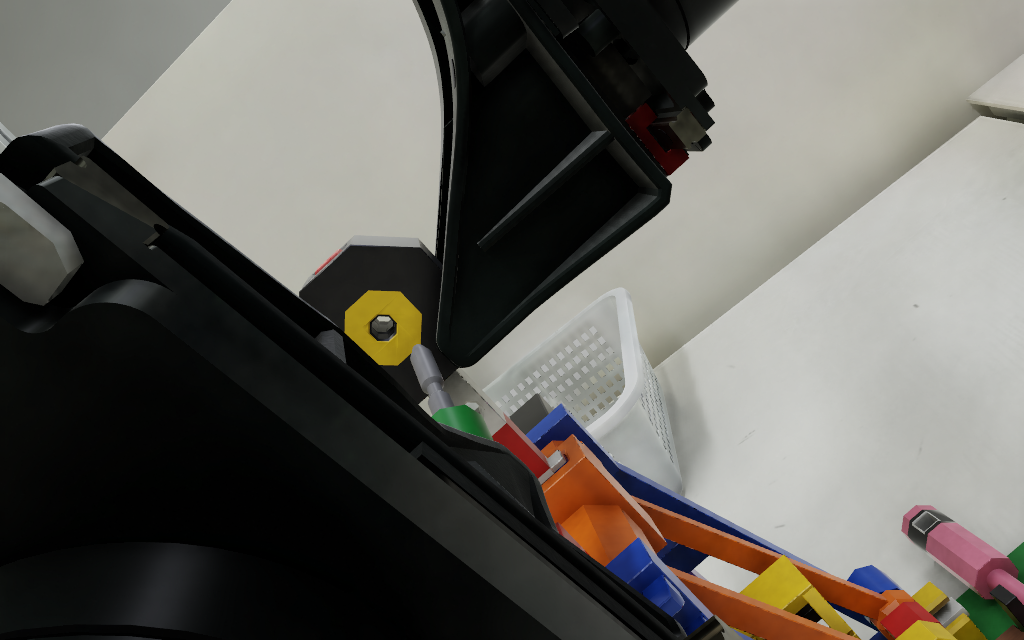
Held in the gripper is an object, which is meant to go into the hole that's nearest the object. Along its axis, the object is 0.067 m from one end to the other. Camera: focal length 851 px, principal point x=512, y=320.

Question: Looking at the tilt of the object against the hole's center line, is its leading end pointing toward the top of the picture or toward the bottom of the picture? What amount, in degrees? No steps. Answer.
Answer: Up, 24°
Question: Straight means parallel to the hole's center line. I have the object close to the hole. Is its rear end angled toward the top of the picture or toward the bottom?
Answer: Bottom
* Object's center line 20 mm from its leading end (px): x=436, y=394
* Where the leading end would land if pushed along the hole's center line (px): x=415, y=332
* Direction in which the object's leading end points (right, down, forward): [-0.33, -0.56, 0.76]
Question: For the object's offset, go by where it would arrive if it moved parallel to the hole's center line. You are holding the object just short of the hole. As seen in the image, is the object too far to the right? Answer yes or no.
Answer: Yes
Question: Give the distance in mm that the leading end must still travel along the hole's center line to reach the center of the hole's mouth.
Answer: Unclear from nearly end-on: probably 15 to 41 mm. A side view would help.
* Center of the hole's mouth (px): x=383, y=328
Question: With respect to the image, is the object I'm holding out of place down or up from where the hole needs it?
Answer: down
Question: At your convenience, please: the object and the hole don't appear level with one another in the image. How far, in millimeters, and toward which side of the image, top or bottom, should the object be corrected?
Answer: Toward the top, 1.6 mm
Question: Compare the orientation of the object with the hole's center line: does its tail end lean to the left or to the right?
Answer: Right
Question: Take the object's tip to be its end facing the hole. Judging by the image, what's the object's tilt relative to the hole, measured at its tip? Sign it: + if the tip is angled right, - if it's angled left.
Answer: -12°
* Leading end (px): x=417, y=347
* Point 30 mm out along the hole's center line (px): x=382, y=351
